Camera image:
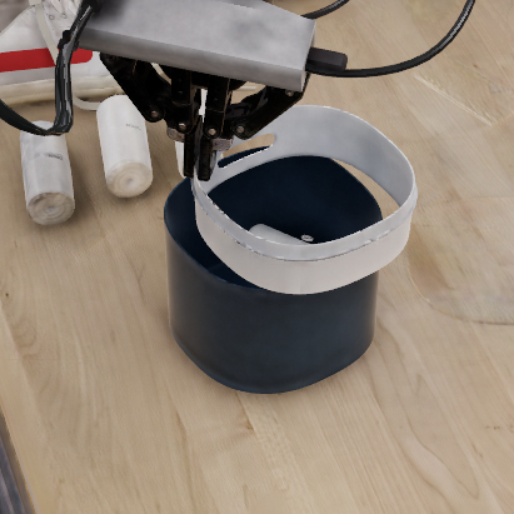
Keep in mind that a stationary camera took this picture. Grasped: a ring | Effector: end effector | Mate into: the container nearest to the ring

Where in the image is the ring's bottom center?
(302,222)
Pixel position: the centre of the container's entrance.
(272,215)
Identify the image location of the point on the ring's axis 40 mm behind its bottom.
(304,174)
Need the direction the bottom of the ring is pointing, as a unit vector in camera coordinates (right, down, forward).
[-0.05, 0.78, 0.63]
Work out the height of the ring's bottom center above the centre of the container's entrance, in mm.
20.4 mm
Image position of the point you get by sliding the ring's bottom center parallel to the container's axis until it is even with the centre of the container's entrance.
(302,245)
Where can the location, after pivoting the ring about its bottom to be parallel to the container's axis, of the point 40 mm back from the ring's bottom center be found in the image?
(303,174)
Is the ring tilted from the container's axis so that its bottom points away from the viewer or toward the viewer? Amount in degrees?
Toward, 1 deg
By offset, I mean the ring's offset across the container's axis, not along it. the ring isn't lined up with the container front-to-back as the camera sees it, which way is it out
forward, toward the camera
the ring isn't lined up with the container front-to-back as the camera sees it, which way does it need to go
back, away from the camera
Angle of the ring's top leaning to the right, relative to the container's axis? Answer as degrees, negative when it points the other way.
1
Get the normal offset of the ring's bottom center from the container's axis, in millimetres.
34.4 mm
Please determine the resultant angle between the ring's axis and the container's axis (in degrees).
1 deg
